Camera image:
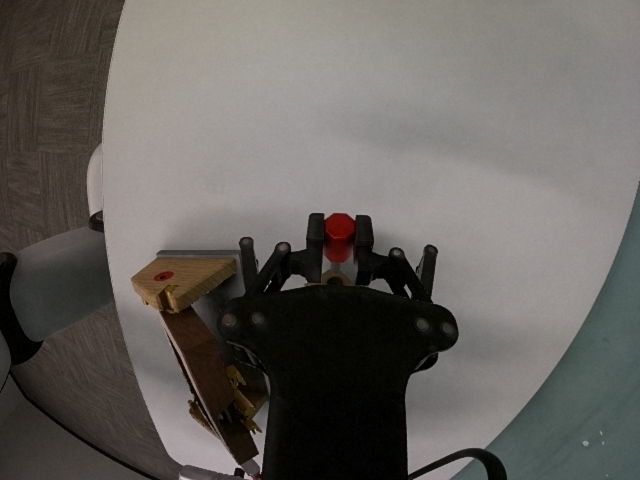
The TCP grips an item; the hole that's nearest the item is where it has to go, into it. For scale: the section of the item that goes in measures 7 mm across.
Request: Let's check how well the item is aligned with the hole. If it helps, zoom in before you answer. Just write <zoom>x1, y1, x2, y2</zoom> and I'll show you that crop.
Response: <zoom>270, 220, 380, 330</zoom>
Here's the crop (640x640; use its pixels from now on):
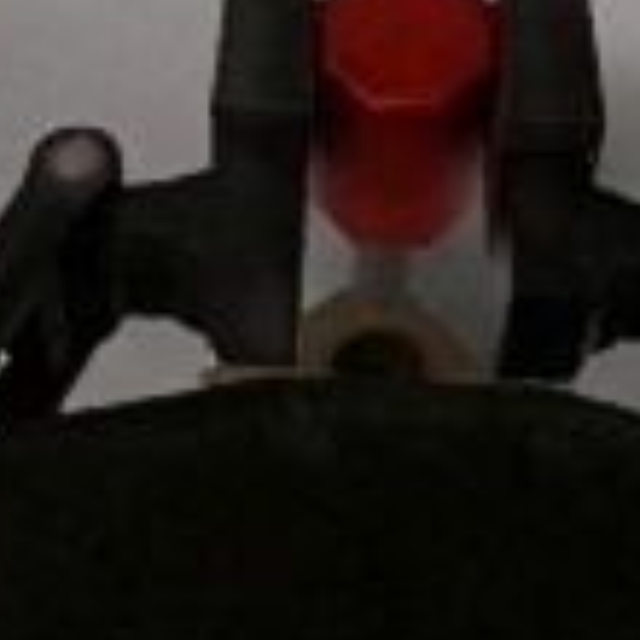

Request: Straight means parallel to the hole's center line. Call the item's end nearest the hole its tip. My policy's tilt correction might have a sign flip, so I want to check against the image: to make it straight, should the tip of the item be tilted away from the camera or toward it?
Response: The tip should be tilted toward the camera.

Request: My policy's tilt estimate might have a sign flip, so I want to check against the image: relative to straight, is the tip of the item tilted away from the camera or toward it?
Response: The tip is tilted away from the camera.

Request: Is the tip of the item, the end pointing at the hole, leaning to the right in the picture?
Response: No

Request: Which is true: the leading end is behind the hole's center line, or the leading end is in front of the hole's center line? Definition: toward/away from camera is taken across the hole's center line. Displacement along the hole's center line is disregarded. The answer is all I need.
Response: in front

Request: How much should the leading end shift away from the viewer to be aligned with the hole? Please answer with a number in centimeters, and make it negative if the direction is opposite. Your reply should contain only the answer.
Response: +0.49

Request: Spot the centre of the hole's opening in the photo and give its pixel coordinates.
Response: [377, 369]

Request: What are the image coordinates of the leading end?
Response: [379, 289]

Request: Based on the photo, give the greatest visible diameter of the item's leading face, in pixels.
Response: 60

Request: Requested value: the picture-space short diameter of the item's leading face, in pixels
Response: 55

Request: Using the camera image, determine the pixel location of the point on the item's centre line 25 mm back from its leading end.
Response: [390, 189]

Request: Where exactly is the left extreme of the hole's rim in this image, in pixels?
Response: [329, 371]

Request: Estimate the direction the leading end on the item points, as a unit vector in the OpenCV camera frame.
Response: [0.00, 0.49, 0.87]

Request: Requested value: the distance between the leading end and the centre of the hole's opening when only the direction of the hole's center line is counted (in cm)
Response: 2.25

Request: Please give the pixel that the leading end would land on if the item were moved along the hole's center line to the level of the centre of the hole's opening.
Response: [385, 401]

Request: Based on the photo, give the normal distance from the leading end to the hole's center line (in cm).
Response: 0.49
